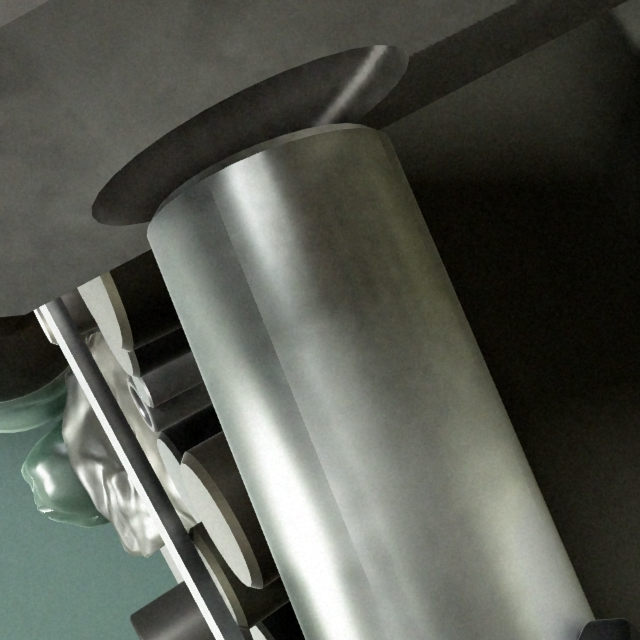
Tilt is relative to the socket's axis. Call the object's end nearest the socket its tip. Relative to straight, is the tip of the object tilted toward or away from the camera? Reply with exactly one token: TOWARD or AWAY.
AWAY
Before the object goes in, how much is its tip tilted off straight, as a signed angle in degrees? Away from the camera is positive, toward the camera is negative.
+6°
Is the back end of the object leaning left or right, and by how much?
Left, 4°
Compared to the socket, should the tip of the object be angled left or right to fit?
Left.
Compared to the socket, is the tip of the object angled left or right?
Right.
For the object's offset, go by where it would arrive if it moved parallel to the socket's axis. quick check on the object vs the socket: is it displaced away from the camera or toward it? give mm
away from the camera, 10.0 mm
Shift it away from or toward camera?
Toward
